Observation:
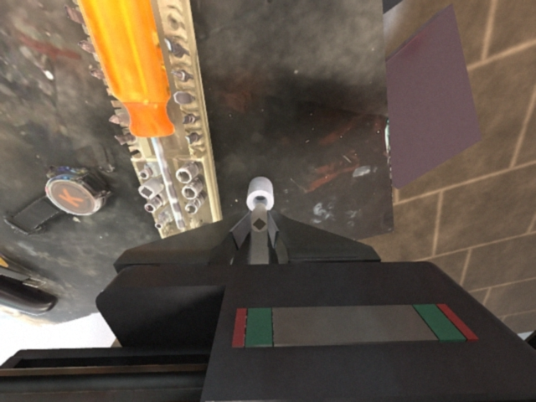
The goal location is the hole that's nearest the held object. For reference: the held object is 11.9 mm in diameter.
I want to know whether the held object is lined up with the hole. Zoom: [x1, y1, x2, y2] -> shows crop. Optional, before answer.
[200, 160, 300, 260]
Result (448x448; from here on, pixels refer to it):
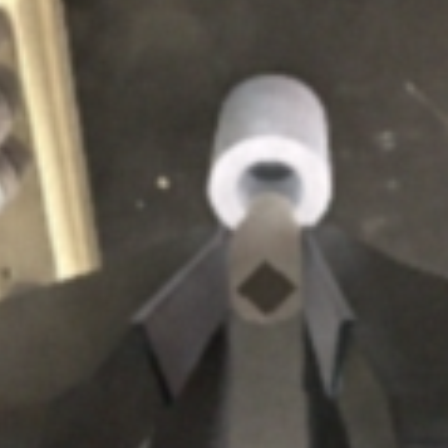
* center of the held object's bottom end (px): x=270, y=213
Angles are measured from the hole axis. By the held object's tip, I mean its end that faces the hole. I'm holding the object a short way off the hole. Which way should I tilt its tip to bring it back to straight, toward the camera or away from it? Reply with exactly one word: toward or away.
toward
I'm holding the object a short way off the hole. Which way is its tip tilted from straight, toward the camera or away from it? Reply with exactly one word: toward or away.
away
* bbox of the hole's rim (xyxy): [235, 160, 303, 219]
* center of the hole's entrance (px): x=269, y=190
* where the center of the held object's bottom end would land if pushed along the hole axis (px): x=272, y=163
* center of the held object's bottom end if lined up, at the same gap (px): x=267, y=243
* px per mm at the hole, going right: 5.2
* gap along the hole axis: 18 mm
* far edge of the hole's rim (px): x=268, y=219
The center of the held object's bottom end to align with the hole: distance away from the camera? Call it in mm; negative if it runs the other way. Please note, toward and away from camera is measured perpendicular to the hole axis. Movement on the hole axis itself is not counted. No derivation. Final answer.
6
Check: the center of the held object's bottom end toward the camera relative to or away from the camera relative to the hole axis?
toward
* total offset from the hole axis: 6 mm
